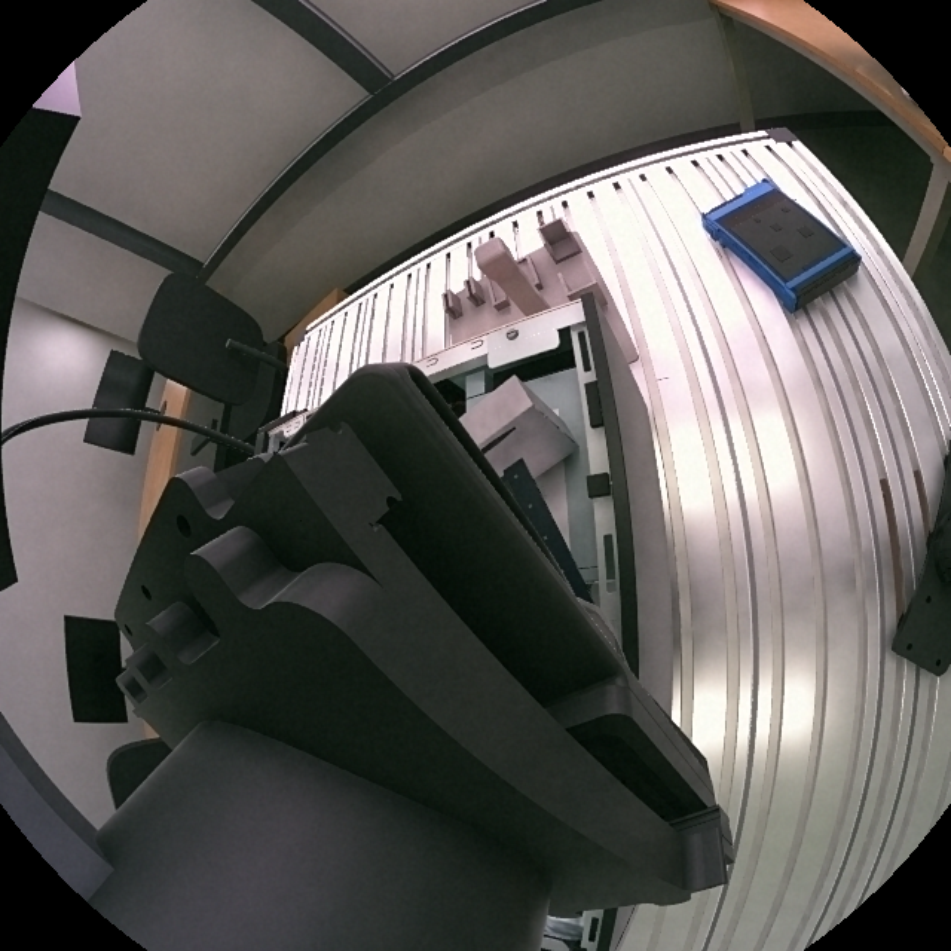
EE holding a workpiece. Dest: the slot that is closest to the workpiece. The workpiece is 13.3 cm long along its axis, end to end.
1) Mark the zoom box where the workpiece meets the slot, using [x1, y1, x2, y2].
[400, 370, 550, 520]
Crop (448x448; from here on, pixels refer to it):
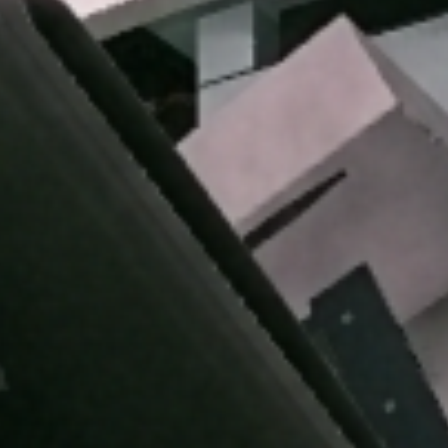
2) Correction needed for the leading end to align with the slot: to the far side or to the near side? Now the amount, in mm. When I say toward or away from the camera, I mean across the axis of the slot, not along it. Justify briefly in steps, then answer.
Leading end at (283, 320), slot at (260, 234)
Gap along the axis ≈ 10.9 mm
Pushed straight in, it lands at (255, 260)
Its miss has a component of 21.3 px to the far side
Scale that way ≈ 3.46 px/mm
Offset = 21.3 / 3.46 = 6.2 mm
Final answer: Near side, 6.2 mm
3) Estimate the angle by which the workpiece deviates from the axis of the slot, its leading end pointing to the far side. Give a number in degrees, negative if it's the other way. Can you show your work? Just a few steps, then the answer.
Leading end at (283, 320)
10 mm back along its center line: (310, 378)
If it were straight, that would be at (310, 377)
The difference has a component of 0.1 px to the far side
At about 2.85 px/mm, that's 0.1 / 2.85 = 0.0 mm
Its rear end leans asin(0.0 / 10) = 0° that way
Final answer: 0
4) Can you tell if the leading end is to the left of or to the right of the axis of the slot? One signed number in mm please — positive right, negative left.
-2.4
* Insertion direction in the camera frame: [-0.36, -0.80, 0.47]
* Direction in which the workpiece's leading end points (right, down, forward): [-0.35, -0.81, 0.47]
